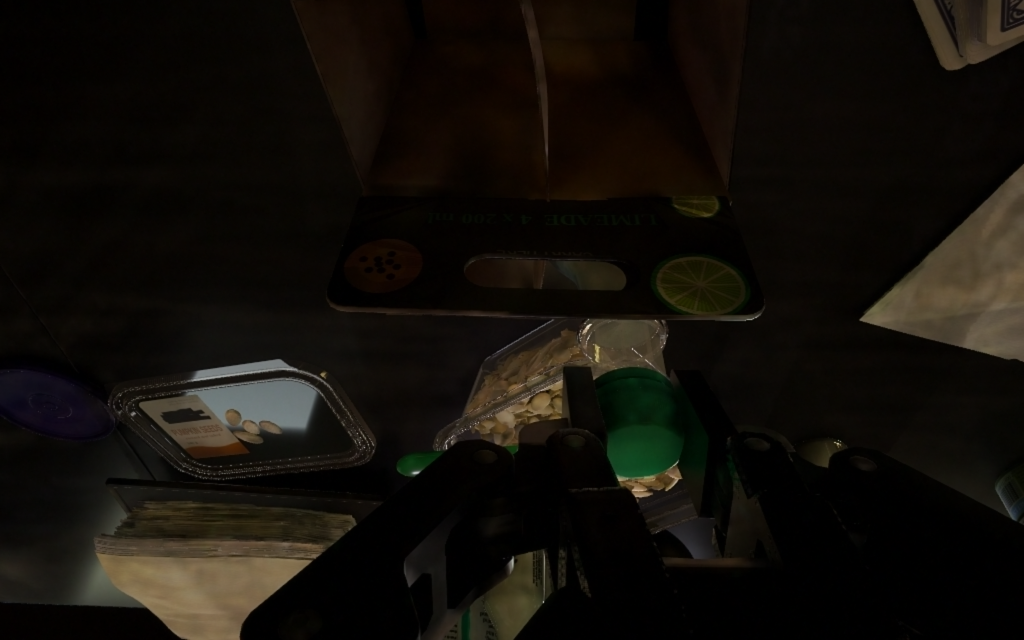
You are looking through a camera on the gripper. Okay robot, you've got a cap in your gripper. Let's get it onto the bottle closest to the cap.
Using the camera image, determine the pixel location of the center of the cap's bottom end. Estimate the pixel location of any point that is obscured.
(628, 397)

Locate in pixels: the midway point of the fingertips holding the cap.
(627, 399)

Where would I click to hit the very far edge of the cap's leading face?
(632, 425)

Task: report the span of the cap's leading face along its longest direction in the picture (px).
92 px

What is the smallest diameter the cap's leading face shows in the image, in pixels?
59 px

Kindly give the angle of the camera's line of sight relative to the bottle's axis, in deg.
51.9°

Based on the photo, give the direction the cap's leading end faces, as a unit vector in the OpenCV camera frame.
[0.02, -0.67, 0.74]

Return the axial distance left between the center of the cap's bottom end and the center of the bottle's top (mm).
4.5 mm

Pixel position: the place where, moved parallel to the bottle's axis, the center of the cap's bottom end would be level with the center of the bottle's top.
(626, 384)

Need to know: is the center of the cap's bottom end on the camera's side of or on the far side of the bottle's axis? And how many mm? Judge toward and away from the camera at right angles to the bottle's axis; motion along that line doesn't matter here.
Far side, 1.9 mm

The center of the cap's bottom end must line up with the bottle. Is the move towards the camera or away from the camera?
Towards

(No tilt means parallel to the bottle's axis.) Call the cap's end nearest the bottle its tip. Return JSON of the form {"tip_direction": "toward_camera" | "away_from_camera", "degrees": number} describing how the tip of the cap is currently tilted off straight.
{"tip_direction": "away_from_camera", "degrees": 3.5}

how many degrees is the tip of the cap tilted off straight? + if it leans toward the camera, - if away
-3.5°
